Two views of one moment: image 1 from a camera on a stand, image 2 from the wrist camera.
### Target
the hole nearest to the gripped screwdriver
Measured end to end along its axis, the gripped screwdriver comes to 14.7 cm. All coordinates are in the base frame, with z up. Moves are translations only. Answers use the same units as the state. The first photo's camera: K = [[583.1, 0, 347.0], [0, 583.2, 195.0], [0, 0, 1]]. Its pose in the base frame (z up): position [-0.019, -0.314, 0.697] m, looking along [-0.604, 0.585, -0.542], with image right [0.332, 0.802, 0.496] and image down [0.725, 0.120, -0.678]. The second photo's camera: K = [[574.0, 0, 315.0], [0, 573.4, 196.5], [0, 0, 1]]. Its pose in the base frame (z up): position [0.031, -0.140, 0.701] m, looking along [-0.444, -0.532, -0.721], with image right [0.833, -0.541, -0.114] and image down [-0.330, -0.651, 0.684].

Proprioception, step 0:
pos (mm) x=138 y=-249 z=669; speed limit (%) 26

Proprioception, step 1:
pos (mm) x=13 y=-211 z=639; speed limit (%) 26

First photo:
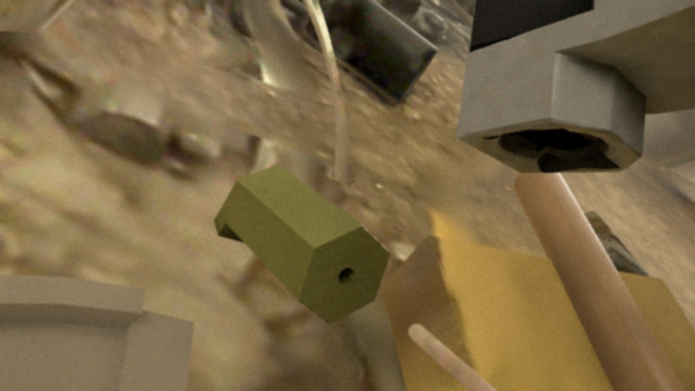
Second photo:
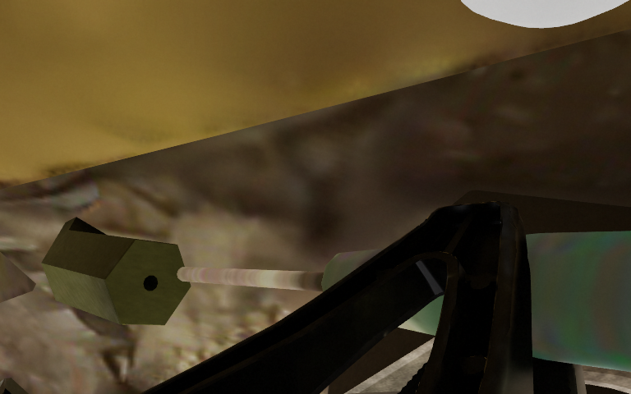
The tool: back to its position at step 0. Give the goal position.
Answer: x=138 y=-249 z=669
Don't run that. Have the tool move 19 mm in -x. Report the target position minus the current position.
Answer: x=-19 y=0 z=0
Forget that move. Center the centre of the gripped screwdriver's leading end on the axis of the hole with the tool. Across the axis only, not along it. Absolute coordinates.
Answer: x=12 y=-217 z=641
